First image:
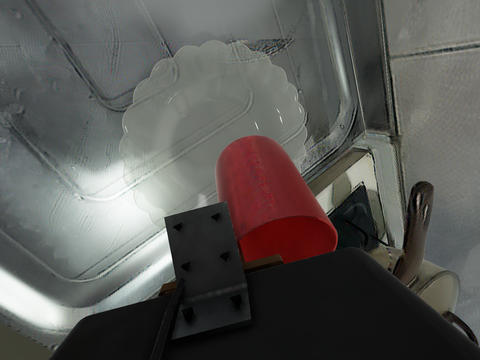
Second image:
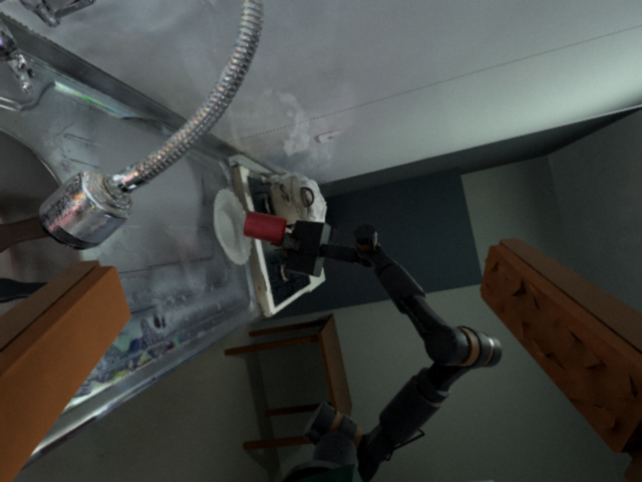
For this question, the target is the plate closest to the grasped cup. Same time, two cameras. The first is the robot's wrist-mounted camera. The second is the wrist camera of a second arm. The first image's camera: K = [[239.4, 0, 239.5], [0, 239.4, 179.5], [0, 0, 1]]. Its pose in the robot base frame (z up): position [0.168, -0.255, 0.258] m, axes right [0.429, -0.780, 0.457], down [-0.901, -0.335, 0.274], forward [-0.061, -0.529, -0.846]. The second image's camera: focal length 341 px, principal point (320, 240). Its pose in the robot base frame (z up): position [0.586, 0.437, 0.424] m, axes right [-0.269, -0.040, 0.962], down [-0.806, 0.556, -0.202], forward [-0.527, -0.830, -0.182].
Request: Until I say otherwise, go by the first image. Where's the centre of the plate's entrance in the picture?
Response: (230, 152)
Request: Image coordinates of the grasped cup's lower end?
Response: (251, 167)
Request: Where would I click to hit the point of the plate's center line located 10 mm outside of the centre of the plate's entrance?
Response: (234, 154)
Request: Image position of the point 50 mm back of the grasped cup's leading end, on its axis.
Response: (263, 199)
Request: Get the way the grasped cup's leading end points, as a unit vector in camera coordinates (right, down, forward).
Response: [-0.17, -0.60, 0.78]
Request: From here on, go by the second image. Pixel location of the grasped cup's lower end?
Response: (247, 223)
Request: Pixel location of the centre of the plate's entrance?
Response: (234, 226)
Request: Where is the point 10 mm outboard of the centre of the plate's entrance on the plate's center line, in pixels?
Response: (237, 226)
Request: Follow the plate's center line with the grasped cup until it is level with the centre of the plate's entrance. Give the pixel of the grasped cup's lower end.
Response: (236, 226)
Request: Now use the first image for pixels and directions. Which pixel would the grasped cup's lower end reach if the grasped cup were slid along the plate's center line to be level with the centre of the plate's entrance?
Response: (236, 160)
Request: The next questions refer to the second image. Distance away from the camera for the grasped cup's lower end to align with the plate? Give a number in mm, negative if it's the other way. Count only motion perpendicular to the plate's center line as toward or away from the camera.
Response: -12.2
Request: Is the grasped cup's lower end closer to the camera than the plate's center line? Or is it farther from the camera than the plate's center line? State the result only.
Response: Farther
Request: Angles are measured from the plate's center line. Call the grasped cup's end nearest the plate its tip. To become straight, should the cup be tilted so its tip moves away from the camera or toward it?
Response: It should be tilted so its tip moves away from the camera.
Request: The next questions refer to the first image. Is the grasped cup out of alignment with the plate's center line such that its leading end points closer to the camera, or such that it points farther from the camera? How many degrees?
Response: Farther, 6 degrees
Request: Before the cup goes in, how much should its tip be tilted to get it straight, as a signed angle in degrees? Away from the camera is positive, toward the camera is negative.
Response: -6°
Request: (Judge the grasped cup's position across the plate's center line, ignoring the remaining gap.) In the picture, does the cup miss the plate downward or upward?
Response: It misses downward in the picture.
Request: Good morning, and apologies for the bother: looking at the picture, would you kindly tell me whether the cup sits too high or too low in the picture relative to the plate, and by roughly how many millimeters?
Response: Too low, by 4.8 mm
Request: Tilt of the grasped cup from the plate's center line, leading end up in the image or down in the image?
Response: Up
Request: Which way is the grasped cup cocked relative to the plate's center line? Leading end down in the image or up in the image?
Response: Up
